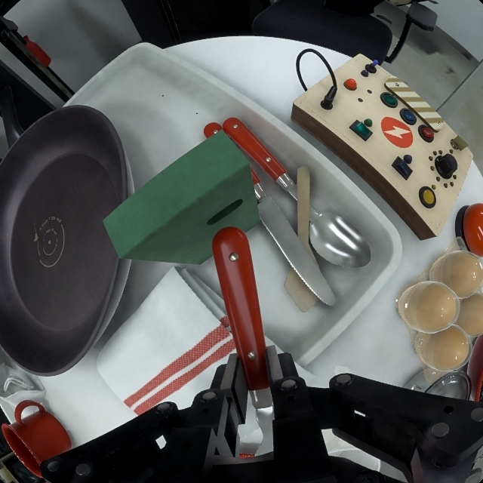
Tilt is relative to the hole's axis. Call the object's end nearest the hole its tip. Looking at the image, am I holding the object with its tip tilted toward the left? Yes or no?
No
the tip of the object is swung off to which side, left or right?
right
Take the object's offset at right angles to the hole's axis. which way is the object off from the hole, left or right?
left
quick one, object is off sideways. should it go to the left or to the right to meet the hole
to the right
